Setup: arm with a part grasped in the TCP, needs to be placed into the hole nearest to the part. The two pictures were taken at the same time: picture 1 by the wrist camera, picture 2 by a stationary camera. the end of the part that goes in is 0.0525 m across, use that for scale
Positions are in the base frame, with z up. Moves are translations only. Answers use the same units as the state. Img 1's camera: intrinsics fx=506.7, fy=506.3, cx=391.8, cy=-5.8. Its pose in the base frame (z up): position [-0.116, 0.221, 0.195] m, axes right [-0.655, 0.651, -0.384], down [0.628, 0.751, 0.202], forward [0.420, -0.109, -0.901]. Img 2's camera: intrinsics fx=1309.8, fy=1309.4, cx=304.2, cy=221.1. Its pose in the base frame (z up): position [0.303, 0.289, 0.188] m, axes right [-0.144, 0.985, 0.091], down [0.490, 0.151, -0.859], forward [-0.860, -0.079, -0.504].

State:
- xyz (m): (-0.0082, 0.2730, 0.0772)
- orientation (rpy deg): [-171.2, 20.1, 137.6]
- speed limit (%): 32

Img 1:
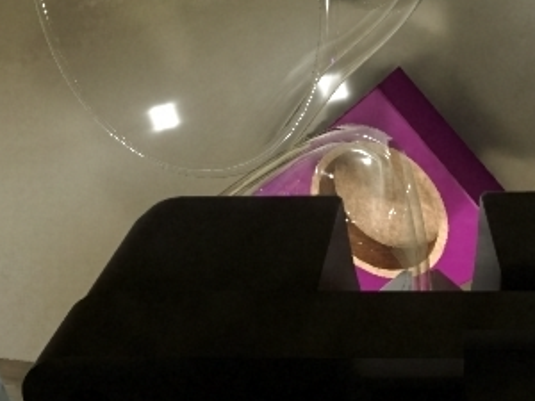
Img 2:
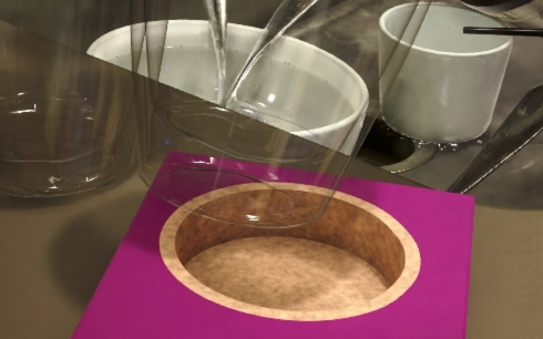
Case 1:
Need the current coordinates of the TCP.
(-0.0082, 0.2730, 0.0772)

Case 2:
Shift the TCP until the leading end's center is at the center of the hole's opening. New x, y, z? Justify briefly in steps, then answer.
Now at (-0.0082, 0.2730, 0.0772)
Move by (0.0097, 0.0173, -0.0058)
x: -0.0082 + 0.0097 = 0.0015
y: 0.2730 + 0.0173 = 0.2903
z: 0.0772 - 0.0058 = 0.0714
Answer: (0.0015, 0.2903, 0.0714)

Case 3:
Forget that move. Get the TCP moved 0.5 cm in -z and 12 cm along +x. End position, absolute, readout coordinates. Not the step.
(0.1118, 0.2730, 0.0722)
